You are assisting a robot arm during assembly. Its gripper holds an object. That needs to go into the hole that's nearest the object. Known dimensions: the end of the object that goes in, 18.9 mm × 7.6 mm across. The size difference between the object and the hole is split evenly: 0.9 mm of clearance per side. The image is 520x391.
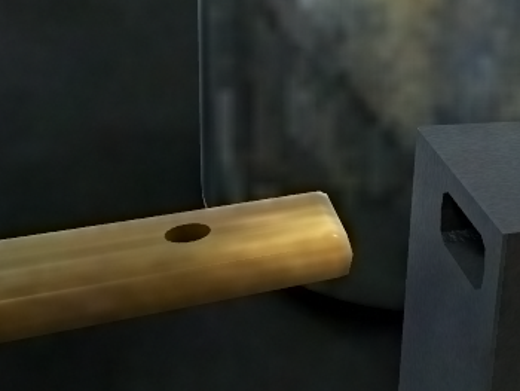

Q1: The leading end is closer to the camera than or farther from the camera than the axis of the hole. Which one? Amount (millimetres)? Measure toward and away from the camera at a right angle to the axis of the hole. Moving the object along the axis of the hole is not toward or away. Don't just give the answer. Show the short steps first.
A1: Leading end at (341,230), hole at (461,239)
Gap along the axis ≈ 16.4 mm
Pushed straight in, it lands at (446,218)
Its miss has a component of 12.6 px farther from the camera
Scale that way ≈ 2.02 px/mm
Offset = 12.6 / 2.02 = 6.2 mm
=> 6.2 mm farther

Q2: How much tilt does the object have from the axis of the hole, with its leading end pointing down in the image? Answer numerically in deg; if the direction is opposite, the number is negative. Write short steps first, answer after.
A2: Leading end at (341,230)
30 mm back along its center line: (105,269)
If it were straight, that would be at (104,255)
The difference has a component of 13.2 px down in the image
At about 7.54 px/mm, that's 13.2 / 7.54 = 1.8 mm
Its rear end leans asin(1.8 / 30) = 3° that way, so its leading end points up in the image
=> -3

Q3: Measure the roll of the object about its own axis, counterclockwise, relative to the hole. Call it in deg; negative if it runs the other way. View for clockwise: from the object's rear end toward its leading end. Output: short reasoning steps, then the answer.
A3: Across its leading end, its midline runs from (340,210) to (342,248)
Matched to the hole, that would run from (340,211) to (341,248)
So it's rolled about 1° counterclockwise
=> 1
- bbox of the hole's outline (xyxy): [440, 192, 484, 289]
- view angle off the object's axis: 80°
